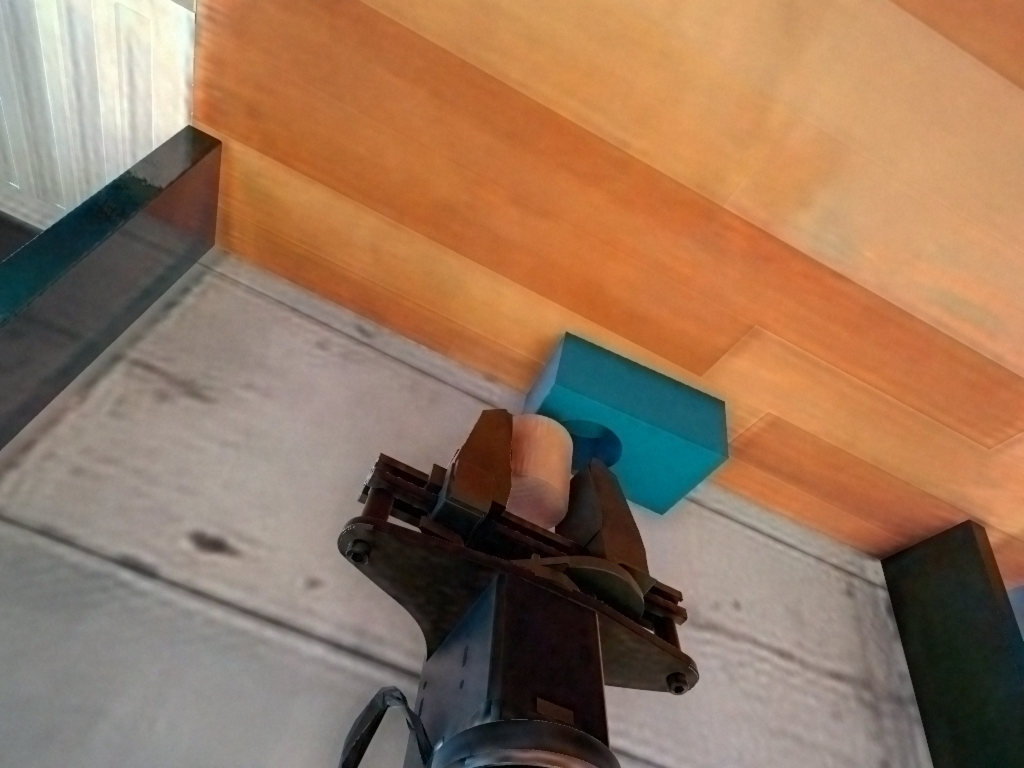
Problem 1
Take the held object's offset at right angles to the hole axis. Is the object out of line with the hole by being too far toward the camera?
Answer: Yes
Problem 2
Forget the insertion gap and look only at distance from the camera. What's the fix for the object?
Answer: Move it away from the camera.
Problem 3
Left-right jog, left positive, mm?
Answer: -18 mm
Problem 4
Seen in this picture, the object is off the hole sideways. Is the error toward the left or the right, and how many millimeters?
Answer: Toward the left, 18 mm
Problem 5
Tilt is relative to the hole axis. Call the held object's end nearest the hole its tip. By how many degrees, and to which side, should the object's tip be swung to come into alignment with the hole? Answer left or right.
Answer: 3 degrees, right
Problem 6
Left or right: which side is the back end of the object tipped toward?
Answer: Right
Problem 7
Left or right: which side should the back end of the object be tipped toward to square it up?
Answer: Left
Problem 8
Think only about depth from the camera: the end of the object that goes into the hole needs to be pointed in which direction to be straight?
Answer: Toward the camera
